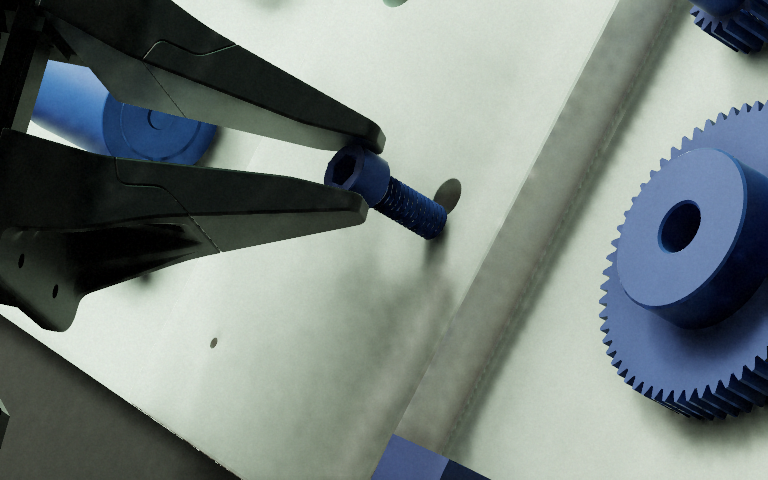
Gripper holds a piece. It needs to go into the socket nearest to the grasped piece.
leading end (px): [435, 223]
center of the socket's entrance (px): [446, 197]
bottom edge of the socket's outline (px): [436, 216]
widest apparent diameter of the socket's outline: 42 px
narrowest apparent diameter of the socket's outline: 23 px
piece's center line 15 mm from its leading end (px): [386, 194]
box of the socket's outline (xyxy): [432, 178, 460, 216]
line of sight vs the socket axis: 56°
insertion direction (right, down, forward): [0.74, 0.40, 0.55]
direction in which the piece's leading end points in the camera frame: [0.70, 0.40, 0.60]
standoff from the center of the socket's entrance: 1 mm
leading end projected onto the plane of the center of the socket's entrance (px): [438, 225]
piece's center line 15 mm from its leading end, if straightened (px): [383, 195]
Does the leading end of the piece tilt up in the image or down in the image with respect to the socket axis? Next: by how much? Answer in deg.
down, 1°
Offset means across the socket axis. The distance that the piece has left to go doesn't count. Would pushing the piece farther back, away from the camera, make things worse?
No
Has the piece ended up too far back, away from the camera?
No
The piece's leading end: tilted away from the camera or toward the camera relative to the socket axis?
away
